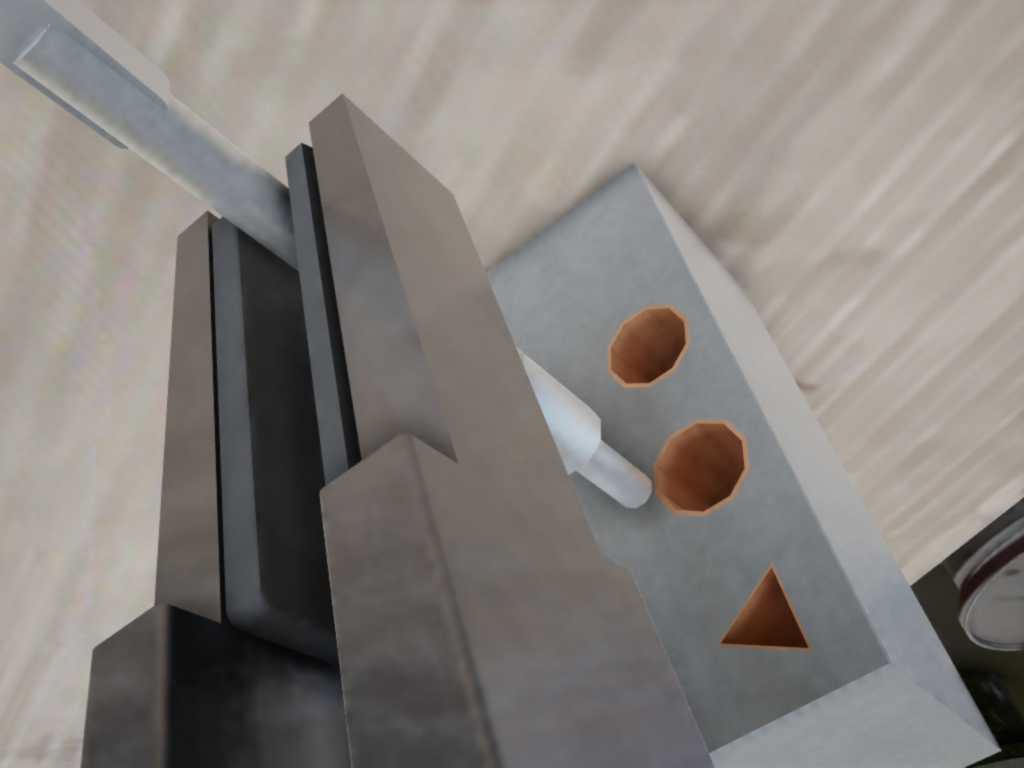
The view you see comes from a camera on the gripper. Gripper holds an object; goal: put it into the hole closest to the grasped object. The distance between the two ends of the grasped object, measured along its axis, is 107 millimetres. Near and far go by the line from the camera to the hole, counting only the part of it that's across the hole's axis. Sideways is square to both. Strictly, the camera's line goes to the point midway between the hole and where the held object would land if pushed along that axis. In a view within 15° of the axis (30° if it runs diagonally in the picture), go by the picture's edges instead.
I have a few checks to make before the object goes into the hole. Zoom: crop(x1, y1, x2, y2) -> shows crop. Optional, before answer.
crop(500, 350, 820, 670)
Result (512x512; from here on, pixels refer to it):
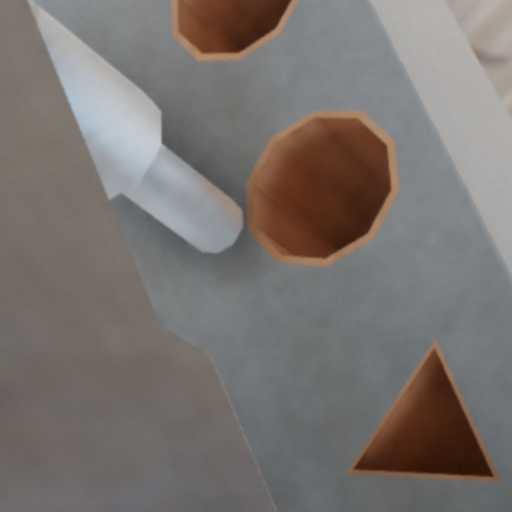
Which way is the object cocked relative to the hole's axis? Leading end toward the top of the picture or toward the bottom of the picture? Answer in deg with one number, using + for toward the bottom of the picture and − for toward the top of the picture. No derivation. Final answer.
0
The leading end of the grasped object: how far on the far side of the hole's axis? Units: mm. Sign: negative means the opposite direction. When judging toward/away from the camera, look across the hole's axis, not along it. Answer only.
0.2
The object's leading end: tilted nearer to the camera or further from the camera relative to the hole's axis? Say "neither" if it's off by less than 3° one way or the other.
neither
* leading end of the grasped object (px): [217, 225]
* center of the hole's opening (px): [319, 186]
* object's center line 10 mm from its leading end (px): [148, 173]
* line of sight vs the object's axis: 40°
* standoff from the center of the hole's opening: 6.8 mm
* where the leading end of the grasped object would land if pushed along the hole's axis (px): [259, 257]
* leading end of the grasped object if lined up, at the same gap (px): [279, 151]
